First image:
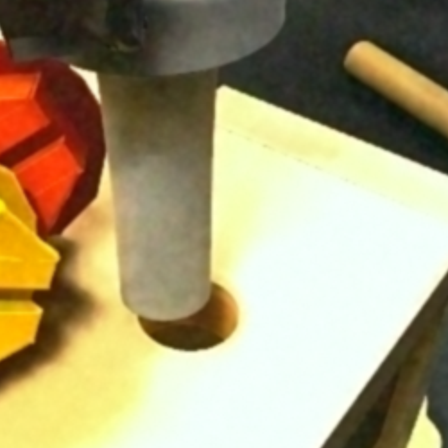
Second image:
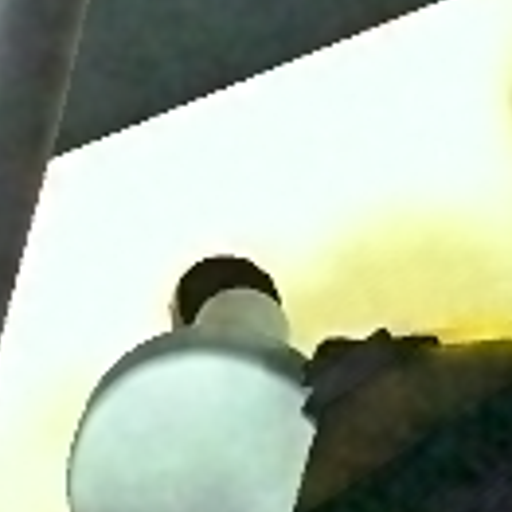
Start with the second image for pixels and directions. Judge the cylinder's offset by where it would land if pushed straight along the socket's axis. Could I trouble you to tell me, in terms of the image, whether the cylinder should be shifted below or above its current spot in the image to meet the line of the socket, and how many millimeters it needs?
Above, 3 mm

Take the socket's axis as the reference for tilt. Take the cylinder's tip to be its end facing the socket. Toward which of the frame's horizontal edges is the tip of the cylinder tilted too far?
Toward the top edge

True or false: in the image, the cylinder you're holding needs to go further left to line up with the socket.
True

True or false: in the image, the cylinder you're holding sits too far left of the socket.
False

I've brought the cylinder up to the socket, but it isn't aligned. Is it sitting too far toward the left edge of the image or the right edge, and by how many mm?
The right edge, 3 mm
